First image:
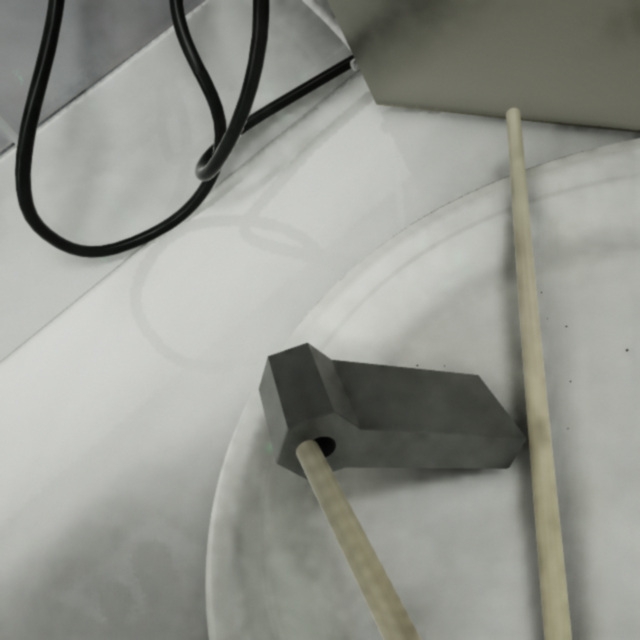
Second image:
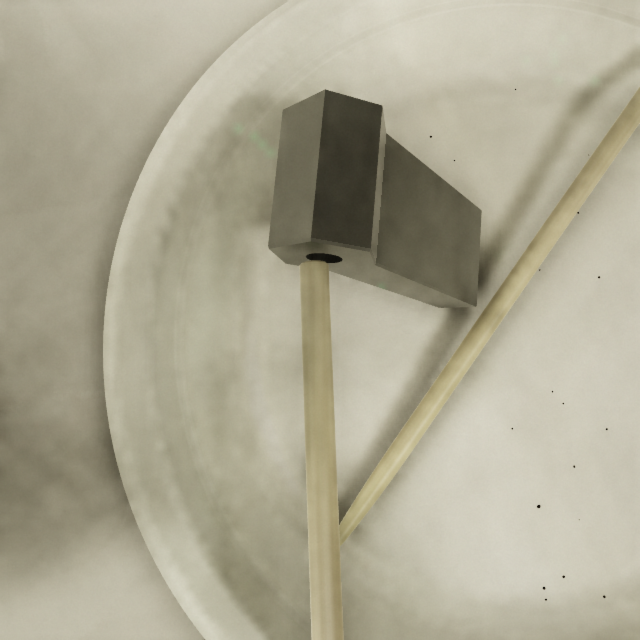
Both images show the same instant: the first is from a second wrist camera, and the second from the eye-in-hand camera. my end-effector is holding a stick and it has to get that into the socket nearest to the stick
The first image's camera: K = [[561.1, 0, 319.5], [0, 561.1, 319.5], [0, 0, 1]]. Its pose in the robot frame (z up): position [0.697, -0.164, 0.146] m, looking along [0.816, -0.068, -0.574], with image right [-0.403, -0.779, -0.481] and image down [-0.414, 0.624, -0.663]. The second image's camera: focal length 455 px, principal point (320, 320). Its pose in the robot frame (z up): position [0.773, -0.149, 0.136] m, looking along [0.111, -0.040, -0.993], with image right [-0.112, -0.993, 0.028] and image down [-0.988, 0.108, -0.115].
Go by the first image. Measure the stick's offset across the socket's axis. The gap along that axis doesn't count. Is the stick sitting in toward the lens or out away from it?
in

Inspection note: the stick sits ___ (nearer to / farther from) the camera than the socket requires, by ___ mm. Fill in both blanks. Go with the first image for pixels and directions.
Nearer to, 4.1 mm

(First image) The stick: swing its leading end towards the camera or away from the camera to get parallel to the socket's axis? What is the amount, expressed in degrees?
towards, 2 degrees
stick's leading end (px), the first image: (306, 448)
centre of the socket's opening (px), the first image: (321, 447)
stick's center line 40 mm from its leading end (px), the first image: (380, 596)
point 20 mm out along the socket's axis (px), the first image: (343, 515)
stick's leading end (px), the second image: (313, 263)
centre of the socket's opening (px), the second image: (324, 258)
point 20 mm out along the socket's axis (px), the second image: (314, 358)
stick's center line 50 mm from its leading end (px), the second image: (323, 543)
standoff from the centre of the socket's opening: 0.24 cm
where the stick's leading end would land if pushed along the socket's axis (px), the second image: (315, 250)
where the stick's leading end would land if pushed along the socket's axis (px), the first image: (304, 441)
